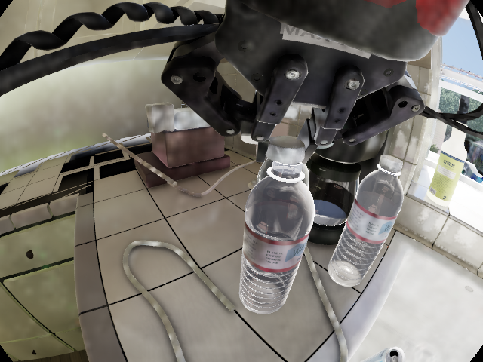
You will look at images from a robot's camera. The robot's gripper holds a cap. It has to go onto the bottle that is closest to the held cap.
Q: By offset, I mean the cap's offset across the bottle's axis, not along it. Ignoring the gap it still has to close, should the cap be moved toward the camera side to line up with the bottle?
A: No
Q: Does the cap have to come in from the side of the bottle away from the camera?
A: No
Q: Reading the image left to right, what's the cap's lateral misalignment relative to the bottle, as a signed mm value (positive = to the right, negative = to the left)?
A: -3.0 mm
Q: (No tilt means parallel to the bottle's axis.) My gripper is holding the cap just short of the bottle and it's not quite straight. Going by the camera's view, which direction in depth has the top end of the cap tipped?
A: Toward the camera
